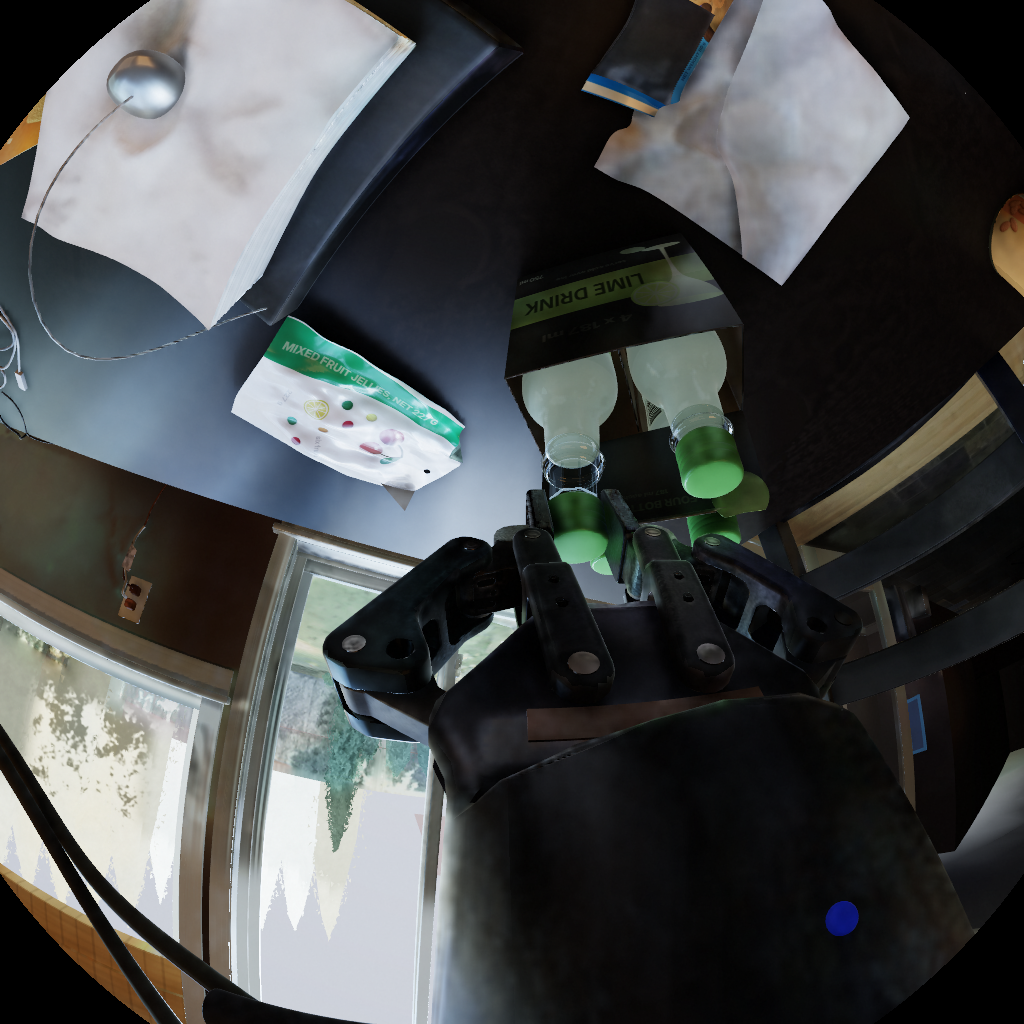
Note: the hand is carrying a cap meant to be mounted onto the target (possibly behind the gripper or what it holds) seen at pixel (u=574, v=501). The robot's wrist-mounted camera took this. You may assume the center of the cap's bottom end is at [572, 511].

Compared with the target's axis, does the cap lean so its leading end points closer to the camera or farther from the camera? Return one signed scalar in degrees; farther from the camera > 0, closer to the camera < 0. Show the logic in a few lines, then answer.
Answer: If it were straight, the cap would be seen about 56° from end-on
It's seen about 52° from end-on
Its rear end leans 56 - 52 = 4° closer to the camera, so its leading end points farther from the camera
Answer: +4
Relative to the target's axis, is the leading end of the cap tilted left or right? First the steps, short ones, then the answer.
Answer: Leading end at [572, 511]
10 mm back along its center line: [575, 531]
If it were straight, that would be at [573, 532]
The difference has a component of 2.1 px right
At about 2.58 px/mm, that's 2.1 / 2.58 = 0.8 mm
Its rear end leans asin(0.8 / 10) = 5° that way, so its leading end points left
Answer: left
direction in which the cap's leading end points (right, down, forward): [-0.01, -0.79, 0.62]
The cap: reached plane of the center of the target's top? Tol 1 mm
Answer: no
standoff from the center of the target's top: 4.5 mm
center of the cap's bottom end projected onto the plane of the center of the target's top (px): [572, 501]
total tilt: 6°
